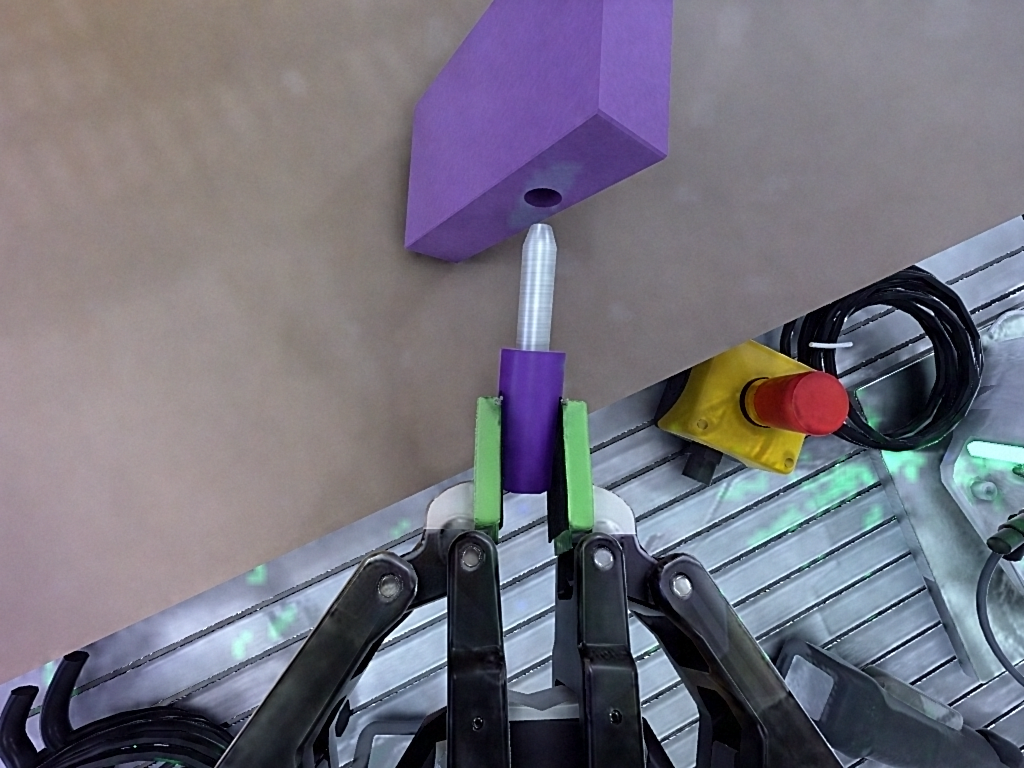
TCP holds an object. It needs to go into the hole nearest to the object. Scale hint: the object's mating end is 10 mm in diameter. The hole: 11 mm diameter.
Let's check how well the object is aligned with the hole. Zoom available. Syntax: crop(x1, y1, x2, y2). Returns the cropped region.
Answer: crop(420, 160, 620, 360)
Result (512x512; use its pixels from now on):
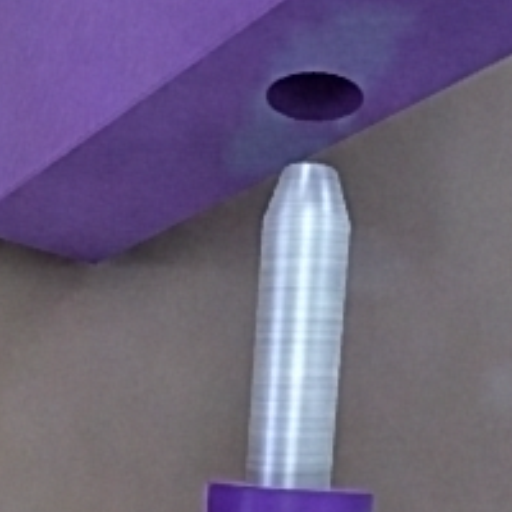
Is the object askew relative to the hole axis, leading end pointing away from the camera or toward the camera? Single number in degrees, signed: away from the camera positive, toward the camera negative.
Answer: -10
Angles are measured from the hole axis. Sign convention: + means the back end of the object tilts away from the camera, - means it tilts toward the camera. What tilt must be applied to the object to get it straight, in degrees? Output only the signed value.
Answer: -10
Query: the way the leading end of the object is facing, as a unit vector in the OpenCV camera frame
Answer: [0.07, -0.99, -0.11]
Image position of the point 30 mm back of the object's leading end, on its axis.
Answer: [291, 433]
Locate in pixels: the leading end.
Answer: [310, 169]
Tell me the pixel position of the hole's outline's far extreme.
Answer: [313, 121]
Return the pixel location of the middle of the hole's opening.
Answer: [314, 97]
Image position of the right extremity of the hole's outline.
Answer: [363, 99]
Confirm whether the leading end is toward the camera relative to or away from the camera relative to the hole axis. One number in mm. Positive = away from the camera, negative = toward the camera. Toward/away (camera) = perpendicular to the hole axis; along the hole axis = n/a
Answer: 2.5
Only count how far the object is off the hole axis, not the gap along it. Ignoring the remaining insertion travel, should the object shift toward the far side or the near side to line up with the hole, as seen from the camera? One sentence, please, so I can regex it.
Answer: It should shift toward the near side.
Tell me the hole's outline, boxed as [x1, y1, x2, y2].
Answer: [265, 72, 363, 121]
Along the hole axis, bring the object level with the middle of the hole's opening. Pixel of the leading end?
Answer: [313, 108]
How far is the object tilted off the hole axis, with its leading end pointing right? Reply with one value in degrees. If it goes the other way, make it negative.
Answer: 1
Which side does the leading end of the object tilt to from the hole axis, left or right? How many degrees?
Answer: Right, 1°
